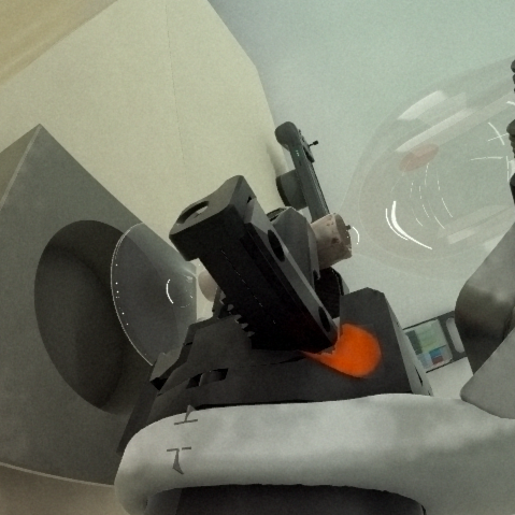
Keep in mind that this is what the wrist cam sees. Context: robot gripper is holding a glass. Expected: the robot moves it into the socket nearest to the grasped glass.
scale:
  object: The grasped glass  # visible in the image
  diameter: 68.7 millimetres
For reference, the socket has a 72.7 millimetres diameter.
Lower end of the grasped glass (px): [170, 299]
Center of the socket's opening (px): [117, 315]
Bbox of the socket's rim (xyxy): [34, 220, 179, 415]
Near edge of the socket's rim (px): [40, 334]
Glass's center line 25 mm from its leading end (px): [219, 282]
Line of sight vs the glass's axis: 54°
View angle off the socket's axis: 48°
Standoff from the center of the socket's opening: 3 mm
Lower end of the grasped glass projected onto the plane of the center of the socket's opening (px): [164, 301]
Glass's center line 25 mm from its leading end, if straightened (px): [220, 283]

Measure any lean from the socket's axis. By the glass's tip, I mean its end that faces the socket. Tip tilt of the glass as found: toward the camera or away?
As found, the tip is tilted 2° away from the camera.

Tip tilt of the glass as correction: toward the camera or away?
As correction, the tip should be tilted 2° toward the camera.

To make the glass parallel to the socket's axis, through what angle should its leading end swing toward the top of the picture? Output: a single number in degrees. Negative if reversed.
+1

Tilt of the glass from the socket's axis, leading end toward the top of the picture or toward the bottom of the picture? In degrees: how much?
1° down

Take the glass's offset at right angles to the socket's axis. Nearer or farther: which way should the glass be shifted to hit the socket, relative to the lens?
Nearer

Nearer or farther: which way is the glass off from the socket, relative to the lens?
Farther

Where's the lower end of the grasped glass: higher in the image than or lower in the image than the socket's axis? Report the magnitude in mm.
0 mm

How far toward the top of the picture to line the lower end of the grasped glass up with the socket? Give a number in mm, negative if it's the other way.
0
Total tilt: 2°
